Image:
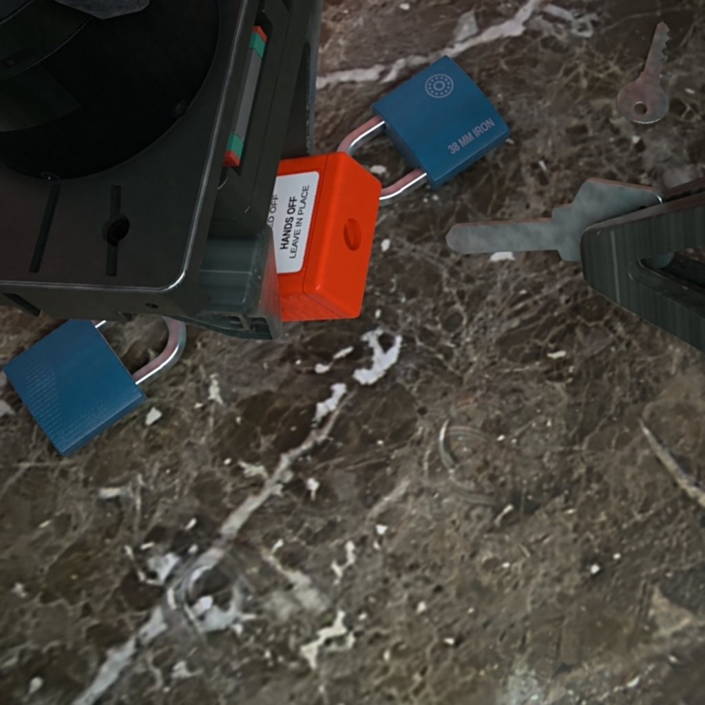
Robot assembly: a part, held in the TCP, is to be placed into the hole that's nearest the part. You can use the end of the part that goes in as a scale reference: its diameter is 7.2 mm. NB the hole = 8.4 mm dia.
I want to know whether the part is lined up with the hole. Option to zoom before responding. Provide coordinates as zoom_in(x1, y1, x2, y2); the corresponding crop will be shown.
zoom_in(240, 110, 550, 420)
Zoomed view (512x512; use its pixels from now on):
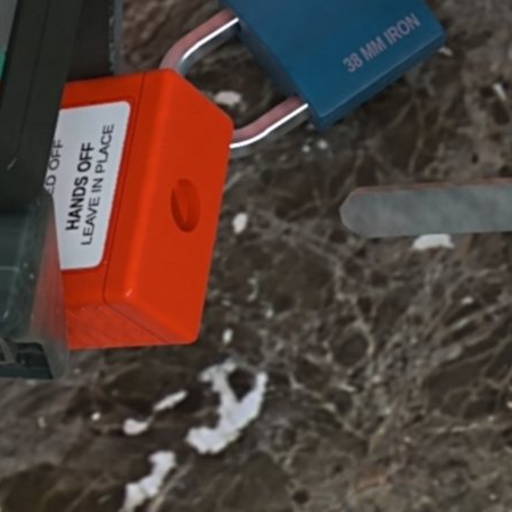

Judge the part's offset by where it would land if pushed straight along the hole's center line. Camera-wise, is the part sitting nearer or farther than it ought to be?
nearer

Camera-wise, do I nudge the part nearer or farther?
farther

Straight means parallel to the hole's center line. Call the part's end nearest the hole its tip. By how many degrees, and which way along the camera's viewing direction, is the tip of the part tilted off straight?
3° away from the camera

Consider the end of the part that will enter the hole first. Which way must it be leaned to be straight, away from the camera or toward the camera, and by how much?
Toward the camera, 3°

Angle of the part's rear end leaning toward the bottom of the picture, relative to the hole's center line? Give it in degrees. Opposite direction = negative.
1

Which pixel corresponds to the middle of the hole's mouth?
[185, 205]

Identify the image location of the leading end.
[343, 213]

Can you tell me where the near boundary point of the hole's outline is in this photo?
[170, 206]

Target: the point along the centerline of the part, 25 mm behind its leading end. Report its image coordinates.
[496, 204]

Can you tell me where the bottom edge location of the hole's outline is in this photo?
[188, 232]

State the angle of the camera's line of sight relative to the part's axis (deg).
58 deg

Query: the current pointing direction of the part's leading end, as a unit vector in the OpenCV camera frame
[-0.80, -0.01, 0.60]

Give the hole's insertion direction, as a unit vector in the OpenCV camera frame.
[-0.83, 0.03, 0.56]

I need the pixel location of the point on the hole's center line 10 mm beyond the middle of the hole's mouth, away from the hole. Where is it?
[240, 200]

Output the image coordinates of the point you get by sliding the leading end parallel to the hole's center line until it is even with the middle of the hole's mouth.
[181, 228]
